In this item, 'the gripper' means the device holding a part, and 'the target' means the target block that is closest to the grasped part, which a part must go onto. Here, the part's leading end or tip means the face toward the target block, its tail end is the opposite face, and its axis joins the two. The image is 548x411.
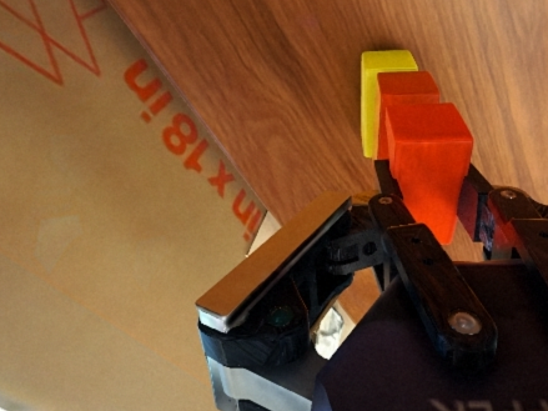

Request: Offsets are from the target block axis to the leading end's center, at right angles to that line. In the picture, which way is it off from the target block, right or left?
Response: right
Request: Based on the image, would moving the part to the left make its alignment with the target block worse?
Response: No
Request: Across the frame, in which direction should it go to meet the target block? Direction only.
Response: left
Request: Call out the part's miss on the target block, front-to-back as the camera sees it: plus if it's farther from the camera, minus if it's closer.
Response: -3.4 mm
